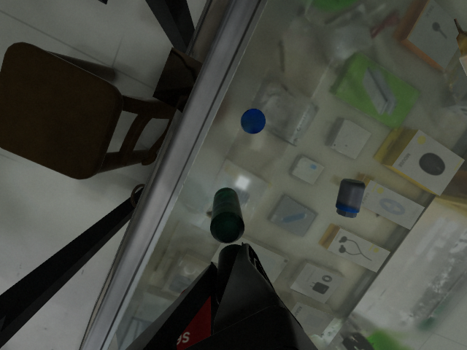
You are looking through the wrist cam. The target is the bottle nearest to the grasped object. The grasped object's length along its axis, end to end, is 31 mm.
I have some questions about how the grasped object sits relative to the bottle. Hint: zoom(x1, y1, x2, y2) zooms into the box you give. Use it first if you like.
zoom(190, 200, 290, 300)
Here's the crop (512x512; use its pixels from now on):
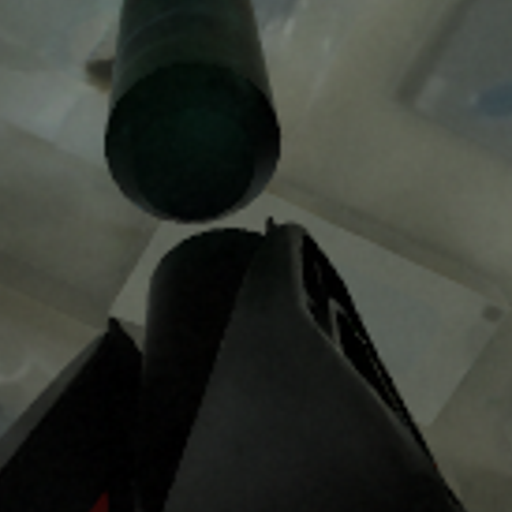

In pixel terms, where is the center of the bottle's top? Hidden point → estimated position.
[194, 165]

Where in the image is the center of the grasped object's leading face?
[228, 298]

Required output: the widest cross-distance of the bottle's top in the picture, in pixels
130

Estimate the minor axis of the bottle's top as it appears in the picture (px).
118

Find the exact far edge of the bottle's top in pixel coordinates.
[198, 224]

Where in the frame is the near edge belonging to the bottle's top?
[190, 104]

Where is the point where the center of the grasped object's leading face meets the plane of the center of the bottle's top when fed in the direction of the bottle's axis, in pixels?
[218, 186]

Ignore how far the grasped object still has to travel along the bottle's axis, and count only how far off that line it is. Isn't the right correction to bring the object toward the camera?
Yes

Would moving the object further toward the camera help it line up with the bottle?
Yes

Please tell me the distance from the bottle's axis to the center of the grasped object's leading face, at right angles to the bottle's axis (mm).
5.3
